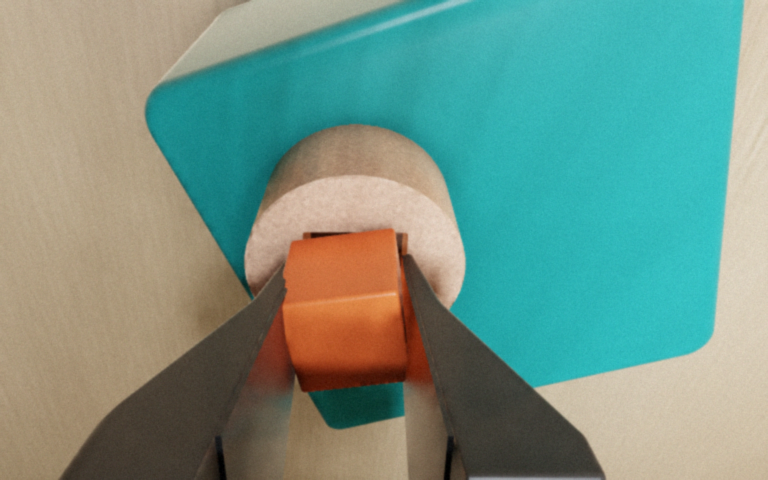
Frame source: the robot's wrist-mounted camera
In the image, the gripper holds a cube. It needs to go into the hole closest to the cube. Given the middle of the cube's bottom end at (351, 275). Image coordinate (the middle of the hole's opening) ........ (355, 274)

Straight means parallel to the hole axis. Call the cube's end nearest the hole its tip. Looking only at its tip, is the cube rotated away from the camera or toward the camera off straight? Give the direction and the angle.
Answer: Away from the camera, 2°
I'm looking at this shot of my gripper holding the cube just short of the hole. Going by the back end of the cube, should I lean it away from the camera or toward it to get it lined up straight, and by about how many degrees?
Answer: Away from the camera, 2°
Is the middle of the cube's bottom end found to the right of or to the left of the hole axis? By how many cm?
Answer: 0.13 cm left
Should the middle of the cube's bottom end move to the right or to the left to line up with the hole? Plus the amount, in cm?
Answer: 0.13 cm right
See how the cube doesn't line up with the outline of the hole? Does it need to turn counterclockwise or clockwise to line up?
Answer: clockwise
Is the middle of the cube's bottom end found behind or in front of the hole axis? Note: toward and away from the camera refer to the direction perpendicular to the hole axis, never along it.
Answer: In front
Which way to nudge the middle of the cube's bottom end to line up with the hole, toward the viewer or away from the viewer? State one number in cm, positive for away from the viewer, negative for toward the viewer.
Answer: 0.15
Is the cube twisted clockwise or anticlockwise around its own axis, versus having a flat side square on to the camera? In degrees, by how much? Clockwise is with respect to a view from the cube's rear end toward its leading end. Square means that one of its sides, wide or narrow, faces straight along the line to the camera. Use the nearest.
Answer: 13 degrees anticlockwise
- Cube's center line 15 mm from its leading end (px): (349, 308)
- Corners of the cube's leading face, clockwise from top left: (290, 239), (394, 226), (406, 309), (313, 320)
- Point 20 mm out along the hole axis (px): (354, 321)
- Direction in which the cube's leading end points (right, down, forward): [-0.01, -0.53, 0.85]
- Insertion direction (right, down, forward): [-0.03, -0.56, 0.83]
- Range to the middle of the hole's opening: 15.2 cm
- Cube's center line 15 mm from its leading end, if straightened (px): (349, 310)
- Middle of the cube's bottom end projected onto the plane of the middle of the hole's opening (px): (351, 270)
